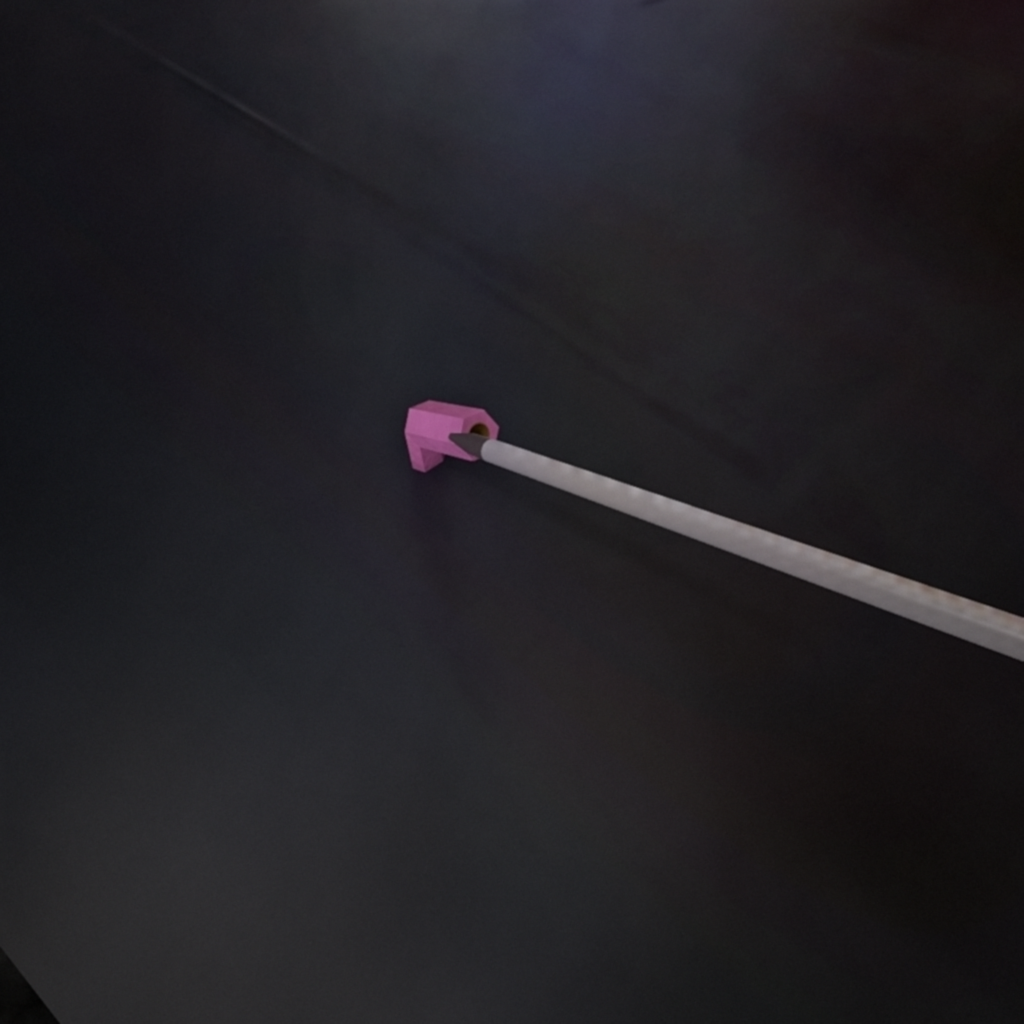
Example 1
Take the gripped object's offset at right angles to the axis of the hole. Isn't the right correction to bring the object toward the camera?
No

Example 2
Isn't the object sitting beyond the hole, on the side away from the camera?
No

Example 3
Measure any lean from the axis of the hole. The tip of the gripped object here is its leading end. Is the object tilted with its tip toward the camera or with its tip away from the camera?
It's tilted 5° with its tip toward the camera.

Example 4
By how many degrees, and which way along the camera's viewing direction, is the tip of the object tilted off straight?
5° toward the camera

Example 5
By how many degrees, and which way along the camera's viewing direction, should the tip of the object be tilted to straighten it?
5° away from the camera

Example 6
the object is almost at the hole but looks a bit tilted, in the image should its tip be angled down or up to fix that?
its tip should be angled down.

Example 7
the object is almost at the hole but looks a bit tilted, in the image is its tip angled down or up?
its tip is angled up.
